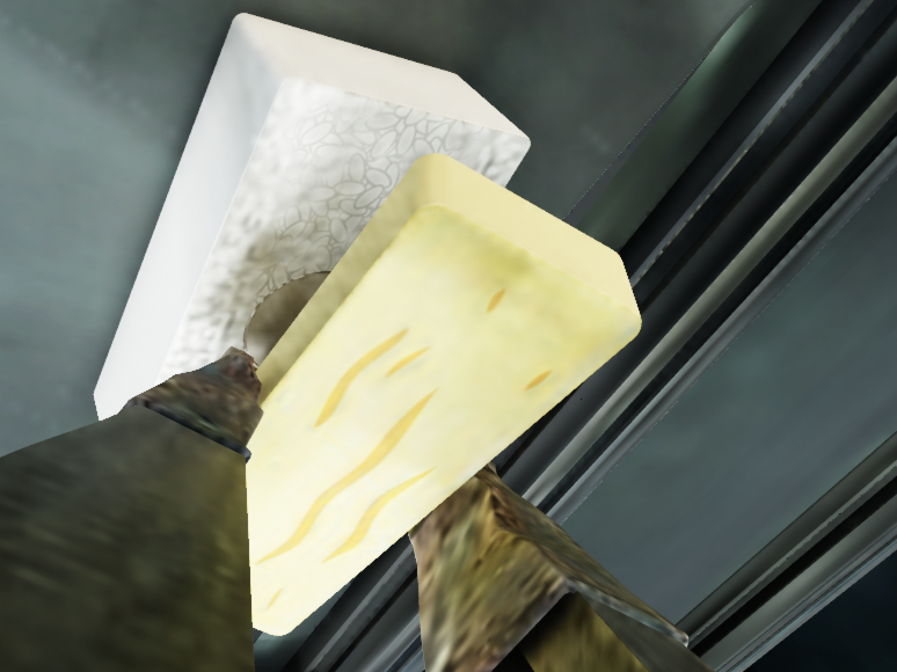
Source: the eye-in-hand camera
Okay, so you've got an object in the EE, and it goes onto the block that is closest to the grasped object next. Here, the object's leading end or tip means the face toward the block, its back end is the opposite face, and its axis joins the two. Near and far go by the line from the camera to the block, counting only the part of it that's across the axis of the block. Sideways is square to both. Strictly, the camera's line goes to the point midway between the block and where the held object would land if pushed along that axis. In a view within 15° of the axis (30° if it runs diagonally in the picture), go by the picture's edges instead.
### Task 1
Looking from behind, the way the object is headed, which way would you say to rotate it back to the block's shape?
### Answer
Counterclockwise.
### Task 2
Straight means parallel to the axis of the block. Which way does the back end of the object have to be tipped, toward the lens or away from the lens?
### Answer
Away from the lens
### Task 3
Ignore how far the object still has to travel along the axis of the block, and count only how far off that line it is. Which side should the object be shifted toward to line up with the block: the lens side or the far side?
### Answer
the lens side
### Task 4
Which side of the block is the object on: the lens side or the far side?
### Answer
the far side
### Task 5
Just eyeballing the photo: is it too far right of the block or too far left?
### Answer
It's too far left.
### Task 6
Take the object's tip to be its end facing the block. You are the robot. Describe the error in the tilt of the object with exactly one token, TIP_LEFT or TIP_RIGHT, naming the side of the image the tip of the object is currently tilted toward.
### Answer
TIP_RIGHT
